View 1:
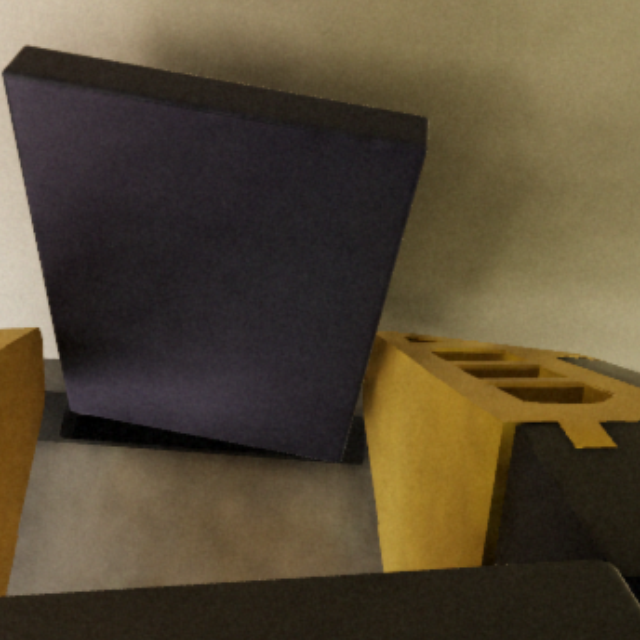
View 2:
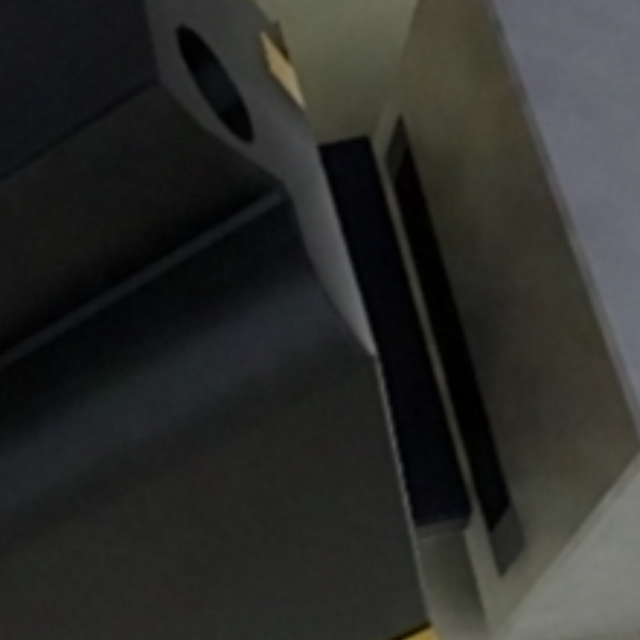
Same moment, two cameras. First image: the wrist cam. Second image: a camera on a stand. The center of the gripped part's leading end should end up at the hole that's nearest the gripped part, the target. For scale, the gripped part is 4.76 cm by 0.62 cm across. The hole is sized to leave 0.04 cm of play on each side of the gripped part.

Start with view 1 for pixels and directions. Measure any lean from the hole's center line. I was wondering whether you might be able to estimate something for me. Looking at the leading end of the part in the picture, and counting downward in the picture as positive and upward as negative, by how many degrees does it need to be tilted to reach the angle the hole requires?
-16°
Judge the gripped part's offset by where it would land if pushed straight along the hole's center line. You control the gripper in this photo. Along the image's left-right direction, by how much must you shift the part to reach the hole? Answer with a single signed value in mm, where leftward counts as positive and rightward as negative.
+1.0 mm
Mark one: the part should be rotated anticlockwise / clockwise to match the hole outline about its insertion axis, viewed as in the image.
anticlockwise
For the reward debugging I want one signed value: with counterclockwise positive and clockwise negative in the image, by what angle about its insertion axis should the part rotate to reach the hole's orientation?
7°
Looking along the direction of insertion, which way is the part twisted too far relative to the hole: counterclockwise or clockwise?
clockwise
